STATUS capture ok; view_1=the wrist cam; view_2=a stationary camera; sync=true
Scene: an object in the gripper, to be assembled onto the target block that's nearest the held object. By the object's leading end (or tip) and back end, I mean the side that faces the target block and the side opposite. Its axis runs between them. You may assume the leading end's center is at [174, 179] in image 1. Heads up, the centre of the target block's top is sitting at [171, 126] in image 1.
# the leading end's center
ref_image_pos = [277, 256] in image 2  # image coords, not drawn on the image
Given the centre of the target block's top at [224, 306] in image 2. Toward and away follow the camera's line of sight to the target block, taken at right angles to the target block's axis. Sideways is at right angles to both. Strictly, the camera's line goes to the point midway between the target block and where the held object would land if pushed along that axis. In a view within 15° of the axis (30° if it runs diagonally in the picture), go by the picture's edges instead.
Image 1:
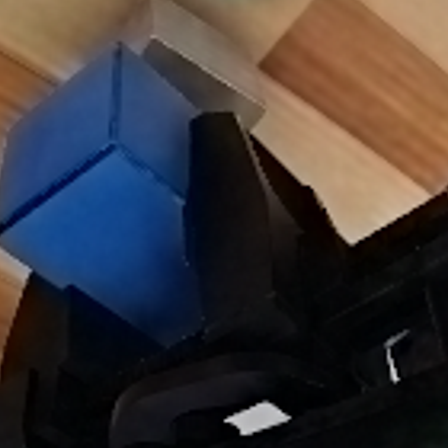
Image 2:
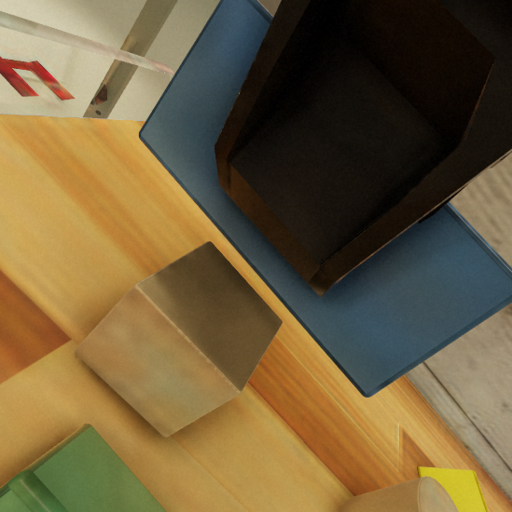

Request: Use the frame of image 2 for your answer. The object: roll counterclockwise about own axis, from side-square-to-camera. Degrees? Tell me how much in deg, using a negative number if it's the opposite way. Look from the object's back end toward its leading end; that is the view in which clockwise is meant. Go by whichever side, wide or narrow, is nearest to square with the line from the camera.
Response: -12.3

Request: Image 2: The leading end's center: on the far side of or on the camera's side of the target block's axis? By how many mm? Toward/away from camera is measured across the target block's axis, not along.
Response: far side, 1.2 mm

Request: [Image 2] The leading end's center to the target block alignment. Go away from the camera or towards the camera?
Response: towards

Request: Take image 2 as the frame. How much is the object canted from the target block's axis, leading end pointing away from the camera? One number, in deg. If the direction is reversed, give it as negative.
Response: -7.1

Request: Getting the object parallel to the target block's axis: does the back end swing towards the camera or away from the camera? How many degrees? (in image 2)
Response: towards, 7.1 degrees

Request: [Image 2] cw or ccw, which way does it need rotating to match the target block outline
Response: ccw

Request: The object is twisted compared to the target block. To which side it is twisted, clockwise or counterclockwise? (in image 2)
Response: Clockwise

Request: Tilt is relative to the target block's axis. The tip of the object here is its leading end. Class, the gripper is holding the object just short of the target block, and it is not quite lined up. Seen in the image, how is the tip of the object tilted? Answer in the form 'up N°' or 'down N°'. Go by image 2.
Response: down 5.7°

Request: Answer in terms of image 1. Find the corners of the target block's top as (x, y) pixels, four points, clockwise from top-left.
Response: [151, 33], [271, 110], [187, 209], [71, 142]

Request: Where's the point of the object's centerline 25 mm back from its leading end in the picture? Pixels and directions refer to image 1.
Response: [177, 277]

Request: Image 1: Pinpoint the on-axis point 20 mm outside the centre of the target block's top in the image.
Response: [173, 177]

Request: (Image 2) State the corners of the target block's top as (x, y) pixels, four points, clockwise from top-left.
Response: [132, 283], [210, 237], [285, 322], [242, 396]

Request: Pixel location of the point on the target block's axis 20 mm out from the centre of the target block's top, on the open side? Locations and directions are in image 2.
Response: [285, 256]

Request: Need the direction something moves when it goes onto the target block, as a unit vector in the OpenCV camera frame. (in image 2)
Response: [-0.71, 0.51, 0.48]

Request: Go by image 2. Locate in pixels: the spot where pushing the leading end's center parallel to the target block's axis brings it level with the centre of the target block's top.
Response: [223, 300]

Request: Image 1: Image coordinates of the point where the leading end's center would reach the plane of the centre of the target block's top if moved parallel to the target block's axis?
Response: [171, 133]
